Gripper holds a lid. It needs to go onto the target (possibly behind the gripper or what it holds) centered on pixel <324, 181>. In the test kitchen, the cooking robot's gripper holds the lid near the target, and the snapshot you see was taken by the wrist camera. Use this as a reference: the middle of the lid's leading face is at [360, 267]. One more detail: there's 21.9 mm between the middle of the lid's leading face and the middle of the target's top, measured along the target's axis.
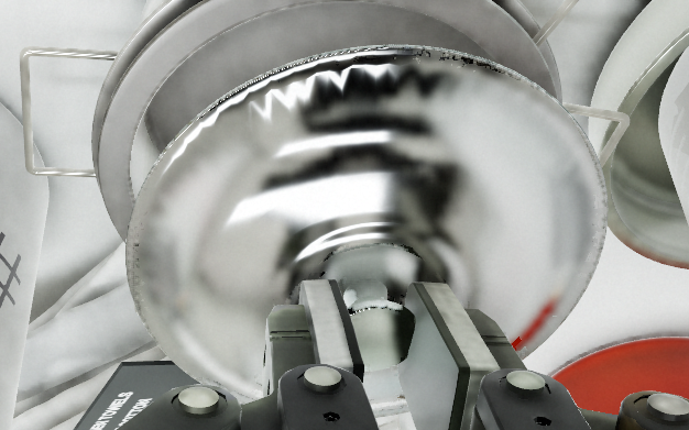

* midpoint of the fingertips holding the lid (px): [367, 329]
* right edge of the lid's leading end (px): [605, 229]
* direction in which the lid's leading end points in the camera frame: [0.00, -0.72, 0.70]
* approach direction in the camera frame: [0.00, -0.80, 0.60]
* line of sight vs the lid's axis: 41.0°
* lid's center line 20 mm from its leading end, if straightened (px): [371, 344]
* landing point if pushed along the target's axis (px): [350, 194]
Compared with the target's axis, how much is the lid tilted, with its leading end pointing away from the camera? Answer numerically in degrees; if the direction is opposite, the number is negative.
+7.0
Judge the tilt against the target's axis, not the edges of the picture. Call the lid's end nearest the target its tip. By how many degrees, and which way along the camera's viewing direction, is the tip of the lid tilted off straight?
7.0° away from the camera
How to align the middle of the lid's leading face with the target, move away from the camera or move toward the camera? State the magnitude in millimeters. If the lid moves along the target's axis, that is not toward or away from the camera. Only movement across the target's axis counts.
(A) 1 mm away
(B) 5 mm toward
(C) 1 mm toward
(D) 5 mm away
B
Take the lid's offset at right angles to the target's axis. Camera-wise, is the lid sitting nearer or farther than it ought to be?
farther
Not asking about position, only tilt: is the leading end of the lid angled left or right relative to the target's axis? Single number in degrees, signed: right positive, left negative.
-1.2
